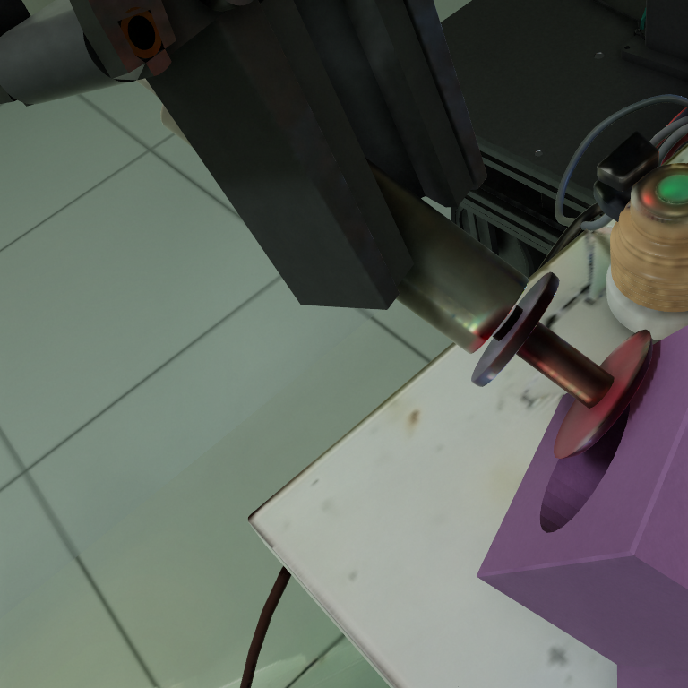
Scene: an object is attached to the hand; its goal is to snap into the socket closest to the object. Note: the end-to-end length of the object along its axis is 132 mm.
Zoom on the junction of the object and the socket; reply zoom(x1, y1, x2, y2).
zoom(298, 298, 688, 688)
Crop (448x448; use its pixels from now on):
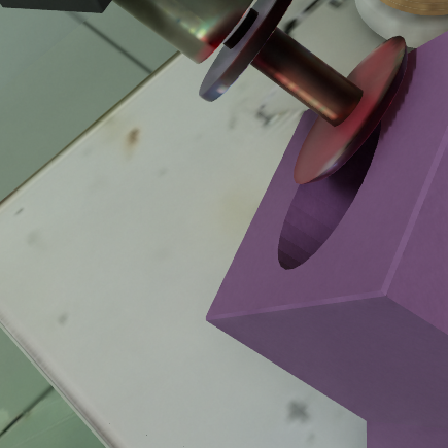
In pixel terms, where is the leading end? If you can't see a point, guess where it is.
(358, 116)
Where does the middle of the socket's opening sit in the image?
(328, 184)
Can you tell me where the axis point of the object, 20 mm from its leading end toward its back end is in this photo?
(268, 49)
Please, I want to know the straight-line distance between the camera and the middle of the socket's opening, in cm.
17.7 cm
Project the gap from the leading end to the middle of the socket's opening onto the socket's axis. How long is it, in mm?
2.0 mm
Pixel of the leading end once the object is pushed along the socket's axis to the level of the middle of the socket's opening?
(367, 122)
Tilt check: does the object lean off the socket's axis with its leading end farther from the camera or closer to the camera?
Closer
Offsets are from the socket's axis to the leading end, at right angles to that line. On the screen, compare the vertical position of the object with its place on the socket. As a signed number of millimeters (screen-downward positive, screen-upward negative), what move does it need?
+13.2 mm
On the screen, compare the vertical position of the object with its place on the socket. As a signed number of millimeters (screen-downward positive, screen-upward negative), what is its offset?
-13.2 mm
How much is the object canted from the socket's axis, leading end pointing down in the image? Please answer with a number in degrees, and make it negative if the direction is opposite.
4.6
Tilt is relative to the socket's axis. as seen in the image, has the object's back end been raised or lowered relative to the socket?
it's been raised.
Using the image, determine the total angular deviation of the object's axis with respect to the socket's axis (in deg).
4.9
